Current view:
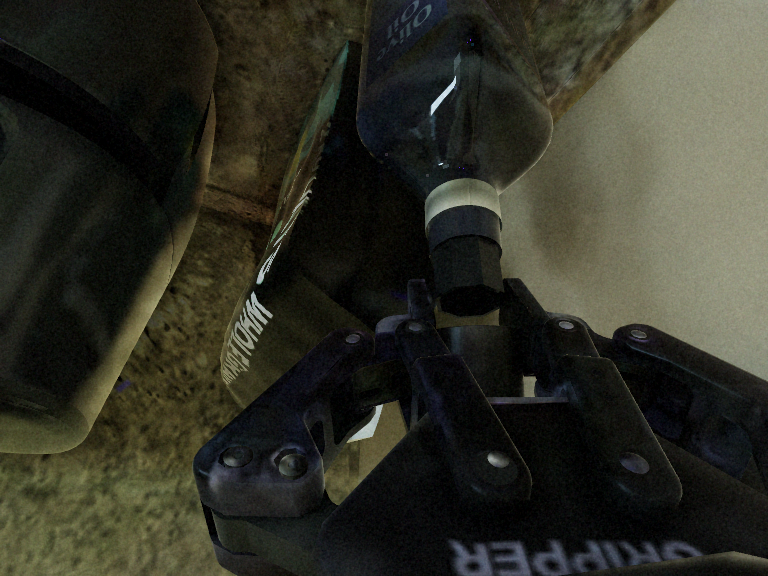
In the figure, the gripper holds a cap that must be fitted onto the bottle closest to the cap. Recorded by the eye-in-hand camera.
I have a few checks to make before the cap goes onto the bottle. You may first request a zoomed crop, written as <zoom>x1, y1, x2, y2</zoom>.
<zoom>410, 260, 550, 400</zoom>
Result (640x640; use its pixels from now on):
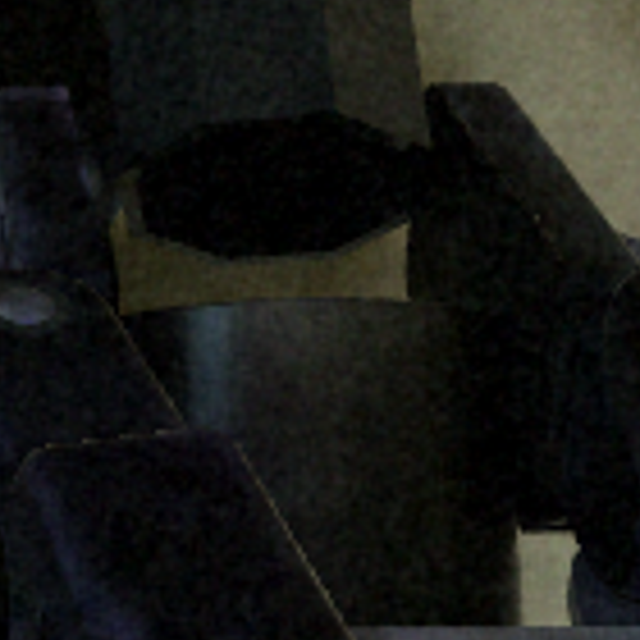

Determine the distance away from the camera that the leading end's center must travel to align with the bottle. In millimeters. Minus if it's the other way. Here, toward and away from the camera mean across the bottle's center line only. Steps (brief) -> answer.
Leading end at (288, 329), bottle at (274, 195)
Gap along the axis ≈ 12.6 mm
Pushed straight on, it lands at (274, 189)
Its miss has a component of 5.7 px closer to the camera
Scale that way ≈ 5.83 px/mm
Offset = 5.7 / 5.83 = 1.0 mm
Answer: 1.0

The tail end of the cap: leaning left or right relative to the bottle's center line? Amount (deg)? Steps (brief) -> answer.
Leading end at (288, 329)
10 mm back along its center line: (294, 458)
If it were straight, that would be at (300, 449)
The difference has a component of 6.1 px left
At about 13.3 px/mm, that's 6.1 / 13.3 = 0.5 mm
Its tail end leans asin(0.5 / 10) = 3° that way, so its leading end points right
Answer: 3° left

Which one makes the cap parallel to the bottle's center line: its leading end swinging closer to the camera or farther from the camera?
Farther
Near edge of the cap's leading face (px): (282, 296)
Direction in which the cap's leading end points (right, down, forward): [0.00, -0.97, 0.25]
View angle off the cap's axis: 82°
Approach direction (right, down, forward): [0.02, -0.86, 0.51]
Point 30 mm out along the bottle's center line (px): (309, 547)
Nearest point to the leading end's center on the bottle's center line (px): (288, 334)
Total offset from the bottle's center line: 1.0 mm
